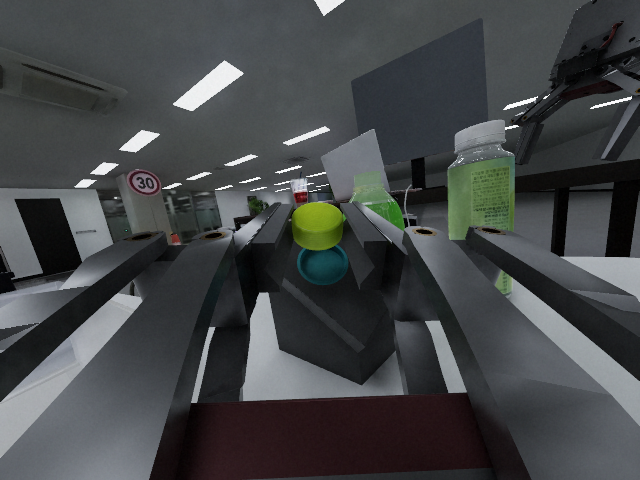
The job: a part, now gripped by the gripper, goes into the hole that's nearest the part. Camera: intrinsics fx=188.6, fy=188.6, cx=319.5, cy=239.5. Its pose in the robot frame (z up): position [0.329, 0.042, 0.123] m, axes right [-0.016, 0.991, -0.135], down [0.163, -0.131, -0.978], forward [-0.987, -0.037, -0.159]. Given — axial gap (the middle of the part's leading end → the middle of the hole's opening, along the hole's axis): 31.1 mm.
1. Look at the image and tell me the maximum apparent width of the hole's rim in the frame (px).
46

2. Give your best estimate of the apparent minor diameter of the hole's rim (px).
39

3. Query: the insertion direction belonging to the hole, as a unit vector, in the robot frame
[-0.68, -0.12, -0.72]

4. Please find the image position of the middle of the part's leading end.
(317, 232)

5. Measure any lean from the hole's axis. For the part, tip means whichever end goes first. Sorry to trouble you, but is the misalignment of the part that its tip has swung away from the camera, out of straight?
No

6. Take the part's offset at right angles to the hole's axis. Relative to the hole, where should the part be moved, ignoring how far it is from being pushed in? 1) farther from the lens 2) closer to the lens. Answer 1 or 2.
2

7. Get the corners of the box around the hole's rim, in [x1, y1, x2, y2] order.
[299, 242, 345, 282]

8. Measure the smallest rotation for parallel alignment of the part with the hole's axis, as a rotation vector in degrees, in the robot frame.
[-1, 8, -1]

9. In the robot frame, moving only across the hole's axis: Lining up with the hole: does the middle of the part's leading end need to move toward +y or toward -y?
+y

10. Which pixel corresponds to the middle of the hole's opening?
(322, 261)

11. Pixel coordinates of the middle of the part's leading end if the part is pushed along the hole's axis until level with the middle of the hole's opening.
(317, 259)

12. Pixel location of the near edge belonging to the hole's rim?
(322, 282)

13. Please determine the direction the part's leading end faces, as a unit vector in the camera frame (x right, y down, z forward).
[0.01, 0.72, 0.69]

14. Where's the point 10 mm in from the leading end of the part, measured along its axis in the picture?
(317, 219)
